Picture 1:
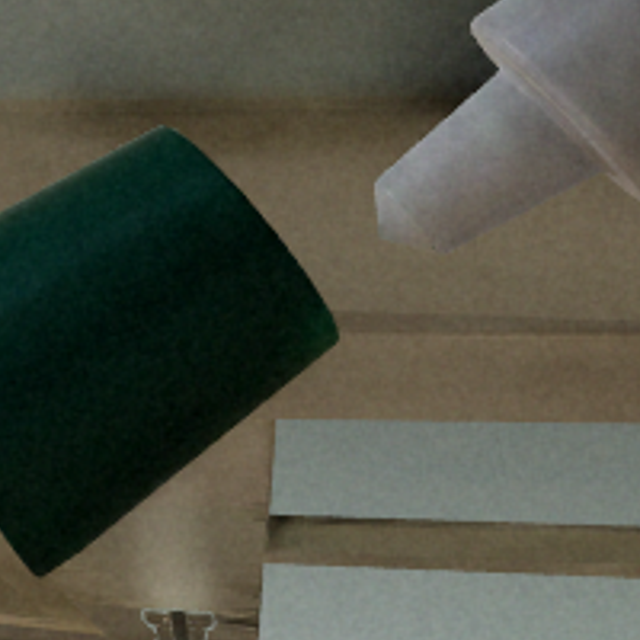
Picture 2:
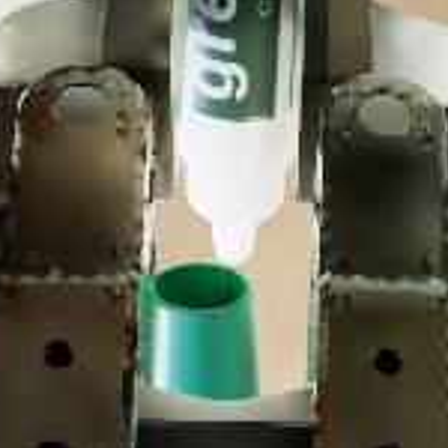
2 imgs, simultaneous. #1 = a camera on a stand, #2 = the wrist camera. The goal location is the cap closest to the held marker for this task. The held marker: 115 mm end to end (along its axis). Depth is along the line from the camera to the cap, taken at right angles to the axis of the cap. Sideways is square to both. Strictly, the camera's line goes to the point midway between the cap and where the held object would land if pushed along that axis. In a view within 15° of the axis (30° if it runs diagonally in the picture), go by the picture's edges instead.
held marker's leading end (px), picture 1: (379, 238)
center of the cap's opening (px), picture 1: (247, 228)
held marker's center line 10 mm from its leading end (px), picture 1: (526, 137)
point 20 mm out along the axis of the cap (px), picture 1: (520, 48)
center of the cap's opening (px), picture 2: (200, 286)
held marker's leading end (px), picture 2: (232, 262)
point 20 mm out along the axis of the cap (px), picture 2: (201, 159)
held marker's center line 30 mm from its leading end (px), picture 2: (239, 87)
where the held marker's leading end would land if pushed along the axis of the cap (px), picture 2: (232, 294)
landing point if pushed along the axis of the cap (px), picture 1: (305, 286)
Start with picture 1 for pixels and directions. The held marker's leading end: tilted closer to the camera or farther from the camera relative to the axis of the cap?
farther
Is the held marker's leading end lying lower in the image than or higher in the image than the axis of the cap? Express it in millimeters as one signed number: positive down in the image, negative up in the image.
4
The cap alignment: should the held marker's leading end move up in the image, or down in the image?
up
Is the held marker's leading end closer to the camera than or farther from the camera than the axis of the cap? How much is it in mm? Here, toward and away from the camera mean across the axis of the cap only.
closer, 3 mm
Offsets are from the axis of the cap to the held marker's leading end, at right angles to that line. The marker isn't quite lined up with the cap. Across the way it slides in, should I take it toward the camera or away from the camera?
away
